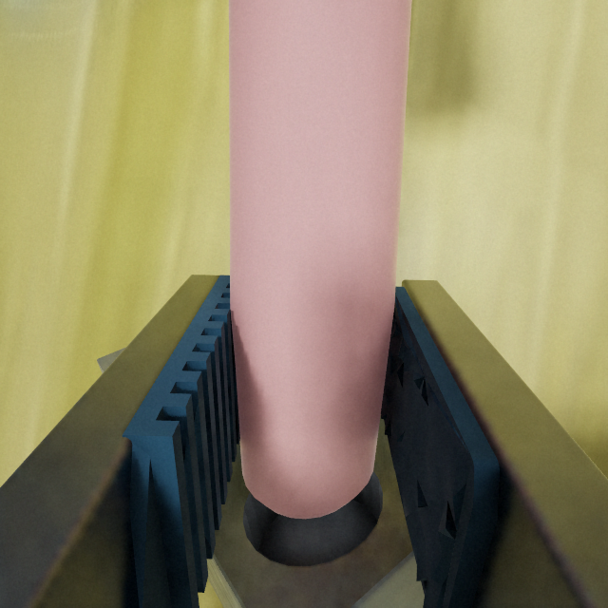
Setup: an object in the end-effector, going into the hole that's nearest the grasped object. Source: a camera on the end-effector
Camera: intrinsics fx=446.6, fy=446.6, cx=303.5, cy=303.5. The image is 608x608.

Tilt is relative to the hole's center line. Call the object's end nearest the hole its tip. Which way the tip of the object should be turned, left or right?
It should be turned to the right.

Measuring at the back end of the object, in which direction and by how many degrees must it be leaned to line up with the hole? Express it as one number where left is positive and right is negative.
+7°

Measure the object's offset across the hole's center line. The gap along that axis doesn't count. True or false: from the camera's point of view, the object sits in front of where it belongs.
False

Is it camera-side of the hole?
No.

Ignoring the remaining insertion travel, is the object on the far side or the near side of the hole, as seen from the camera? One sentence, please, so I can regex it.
It is on the far side.
